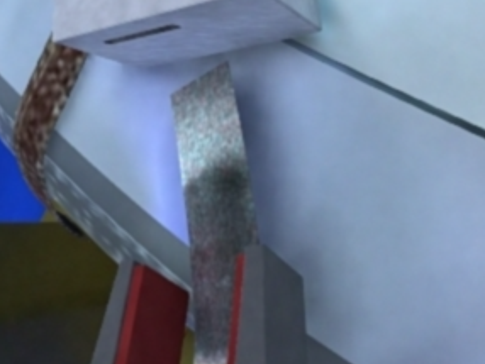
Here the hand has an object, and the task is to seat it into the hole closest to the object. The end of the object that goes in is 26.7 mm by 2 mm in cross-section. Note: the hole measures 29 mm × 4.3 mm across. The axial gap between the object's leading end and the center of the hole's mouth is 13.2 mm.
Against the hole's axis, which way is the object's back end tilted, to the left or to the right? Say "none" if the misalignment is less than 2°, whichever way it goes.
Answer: right

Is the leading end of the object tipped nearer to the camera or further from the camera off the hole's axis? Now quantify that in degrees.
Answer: further, 14°

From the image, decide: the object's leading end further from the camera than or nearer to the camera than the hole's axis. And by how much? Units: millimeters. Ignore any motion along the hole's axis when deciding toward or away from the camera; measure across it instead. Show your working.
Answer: Leading end at [197, 78], hole at [139, 34]
Gap along the axis ≈ 13.2 mm
Pushed straight in, it lands at [196, 37]
Its miss has a component of 3.3 px further from the camera
Scale that way ≈ 0.97 px/mm
Offset = 3.3 / 0.97 = 3.4 mm
Final answer: further, 3.4 mm

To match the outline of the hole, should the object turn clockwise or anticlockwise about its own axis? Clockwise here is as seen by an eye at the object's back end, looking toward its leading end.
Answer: clockwise

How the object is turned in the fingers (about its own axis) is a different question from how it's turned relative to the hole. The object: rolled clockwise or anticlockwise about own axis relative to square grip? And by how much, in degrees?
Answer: anticlockwise, 16°
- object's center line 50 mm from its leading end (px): [214, 242]
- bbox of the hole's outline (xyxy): [103, 24, 180, 44]
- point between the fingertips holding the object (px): [208, 283]
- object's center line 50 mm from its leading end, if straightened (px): [204, 243]
